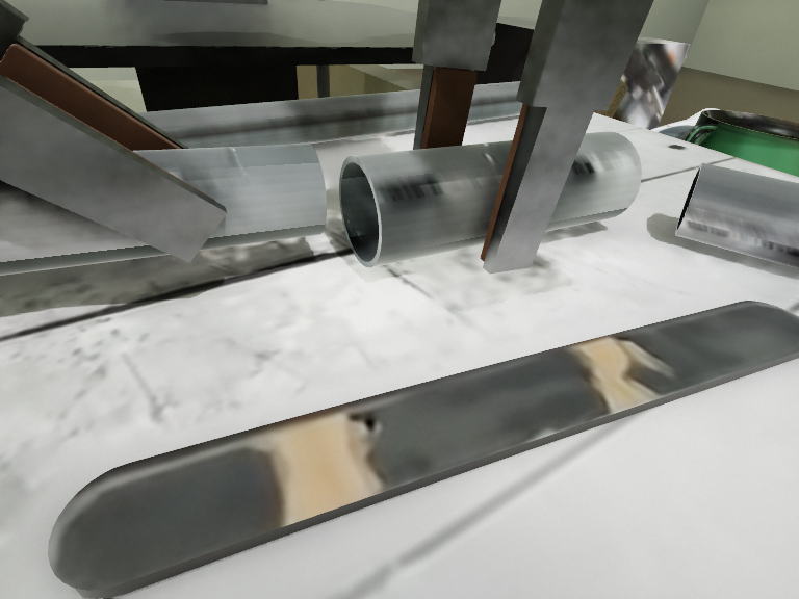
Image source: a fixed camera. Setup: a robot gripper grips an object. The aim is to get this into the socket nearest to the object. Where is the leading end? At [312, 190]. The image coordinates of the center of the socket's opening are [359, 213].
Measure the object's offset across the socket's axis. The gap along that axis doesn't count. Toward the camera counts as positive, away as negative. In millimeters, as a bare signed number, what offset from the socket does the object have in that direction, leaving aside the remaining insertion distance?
-10

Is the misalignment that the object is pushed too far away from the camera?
Yes

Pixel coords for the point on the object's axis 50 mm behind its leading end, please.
[124, 205]

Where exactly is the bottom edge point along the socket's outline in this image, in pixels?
[368, 262]

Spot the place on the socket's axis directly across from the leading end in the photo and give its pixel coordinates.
[327, 218]

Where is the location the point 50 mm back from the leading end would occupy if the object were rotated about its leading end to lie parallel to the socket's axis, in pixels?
[127, 217]

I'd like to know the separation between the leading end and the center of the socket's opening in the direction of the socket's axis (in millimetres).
10 mm

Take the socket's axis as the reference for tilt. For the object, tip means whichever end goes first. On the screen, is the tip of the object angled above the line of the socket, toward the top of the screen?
No

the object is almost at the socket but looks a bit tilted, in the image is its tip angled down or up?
its tip is angled down.

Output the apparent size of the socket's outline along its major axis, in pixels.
100 px

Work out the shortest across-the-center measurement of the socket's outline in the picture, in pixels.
34 px

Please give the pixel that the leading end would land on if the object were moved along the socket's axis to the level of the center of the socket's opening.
[343, 186]

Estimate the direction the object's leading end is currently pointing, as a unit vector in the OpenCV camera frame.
[0.89, -0.18, 0.41]

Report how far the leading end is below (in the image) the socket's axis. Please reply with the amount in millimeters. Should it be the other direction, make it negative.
-9

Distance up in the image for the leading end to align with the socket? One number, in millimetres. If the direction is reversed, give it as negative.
-9
